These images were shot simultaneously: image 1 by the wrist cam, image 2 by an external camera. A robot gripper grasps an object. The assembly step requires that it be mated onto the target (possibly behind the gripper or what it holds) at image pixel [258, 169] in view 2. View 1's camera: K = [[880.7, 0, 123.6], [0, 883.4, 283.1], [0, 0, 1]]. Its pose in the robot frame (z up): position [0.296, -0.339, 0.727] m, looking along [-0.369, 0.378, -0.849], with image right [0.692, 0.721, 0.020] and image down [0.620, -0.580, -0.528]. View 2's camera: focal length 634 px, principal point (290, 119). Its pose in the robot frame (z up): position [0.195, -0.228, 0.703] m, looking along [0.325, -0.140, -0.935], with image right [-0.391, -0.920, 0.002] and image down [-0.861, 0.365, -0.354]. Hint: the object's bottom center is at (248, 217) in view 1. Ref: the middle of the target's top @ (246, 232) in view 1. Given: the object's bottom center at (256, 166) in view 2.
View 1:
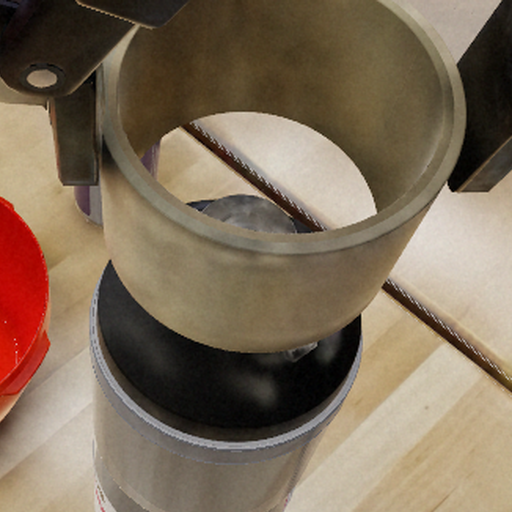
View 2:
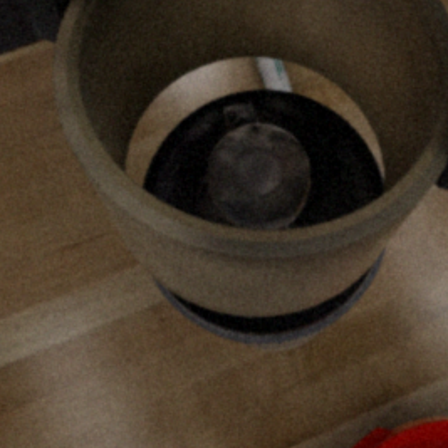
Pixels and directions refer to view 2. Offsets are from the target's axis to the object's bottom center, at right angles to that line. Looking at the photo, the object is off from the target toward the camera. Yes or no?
Yes
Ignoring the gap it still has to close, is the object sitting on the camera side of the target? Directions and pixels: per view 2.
Yes
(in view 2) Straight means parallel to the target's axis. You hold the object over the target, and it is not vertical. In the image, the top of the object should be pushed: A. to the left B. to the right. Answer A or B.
A
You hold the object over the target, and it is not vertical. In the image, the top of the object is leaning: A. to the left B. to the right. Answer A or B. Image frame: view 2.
B
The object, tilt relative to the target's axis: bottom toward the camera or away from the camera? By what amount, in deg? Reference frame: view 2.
5.1° toward
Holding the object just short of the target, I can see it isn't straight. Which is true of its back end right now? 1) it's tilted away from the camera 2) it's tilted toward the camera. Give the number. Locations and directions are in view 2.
1
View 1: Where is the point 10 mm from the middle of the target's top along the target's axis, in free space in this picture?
(253, 205)
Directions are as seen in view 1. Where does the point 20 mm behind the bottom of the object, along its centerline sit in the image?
(259, 169)
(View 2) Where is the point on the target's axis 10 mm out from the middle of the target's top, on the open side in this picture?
(255, 156)
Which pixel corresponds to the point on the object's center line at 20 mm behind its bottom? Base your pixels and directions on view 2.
(260, 126)
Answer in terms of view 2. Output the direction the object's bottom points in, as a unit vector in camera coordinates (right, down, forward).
[-0.08, 0.45, 0.89]
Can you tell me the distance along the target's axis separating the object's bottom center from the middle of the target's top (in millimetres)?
4.8
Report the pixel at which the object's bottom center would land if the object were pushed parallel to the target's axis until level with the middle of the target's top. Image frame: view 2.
(257, 172)
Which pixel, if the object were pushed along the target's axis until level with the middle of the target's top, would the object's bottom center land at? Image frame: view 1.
(245, 230)
